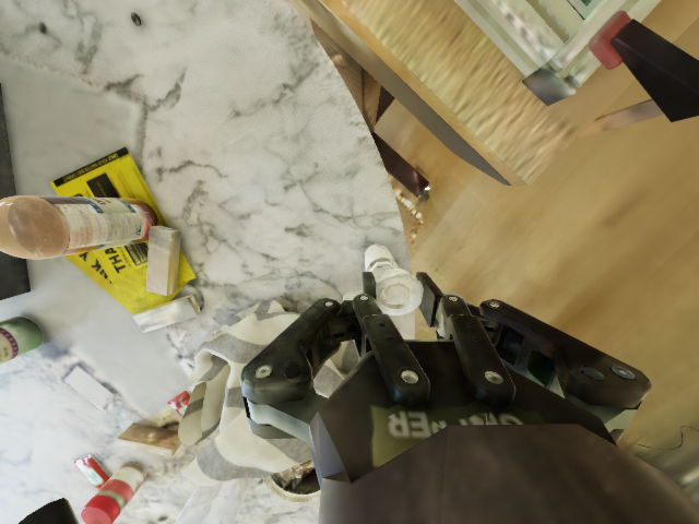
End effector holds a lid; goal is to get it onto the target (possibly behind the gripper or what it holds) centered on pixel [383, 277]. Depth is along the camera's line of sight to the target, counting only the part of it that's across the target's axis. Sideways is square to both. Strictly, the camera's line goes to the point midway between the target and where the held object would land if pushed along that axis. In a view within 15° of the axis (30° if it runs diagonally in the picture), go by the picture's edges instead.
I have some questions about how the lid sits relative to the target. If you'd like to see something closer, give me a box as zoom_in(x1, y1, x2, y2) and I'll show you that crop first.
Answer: zoom_in(340, 220, 450, 330)
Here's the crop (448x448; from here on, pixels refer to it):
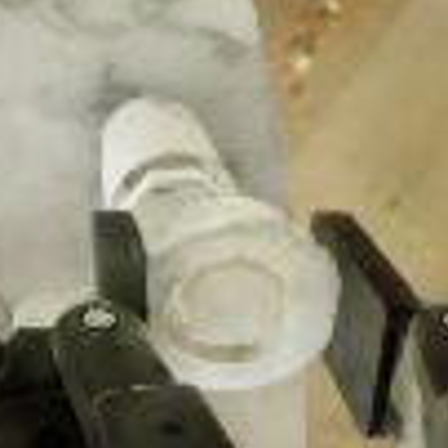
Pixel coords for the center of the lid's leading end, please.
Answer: [222, 265]
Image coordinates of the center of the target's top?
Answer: [179, 234]
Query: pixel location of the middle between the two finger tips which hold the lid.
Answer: [215, 258]
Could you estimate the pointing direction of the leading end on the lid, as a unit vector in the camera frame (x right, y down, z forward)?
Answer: [0.01, -0.54, 0.84]
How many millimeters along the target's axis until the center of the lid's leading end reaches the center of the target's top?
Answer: Hard to tell at this size: about 7 to 27 mm. A closer look would help.
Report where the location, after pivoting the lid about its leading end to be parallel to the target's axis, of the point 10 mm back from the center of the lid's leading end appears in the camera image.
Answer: [231, 285]
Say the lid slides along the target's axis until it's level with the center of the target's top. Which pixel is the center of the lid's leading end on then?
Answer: [207, 227]
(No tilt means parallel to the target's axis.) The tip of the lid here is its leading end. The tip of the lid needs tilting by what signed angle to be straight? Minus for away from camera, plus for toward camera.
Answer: -18°
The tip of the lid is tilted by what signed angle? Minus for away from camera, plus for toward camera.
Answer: +18°
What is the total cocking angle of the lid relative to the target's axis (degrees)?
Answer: 19 degrees
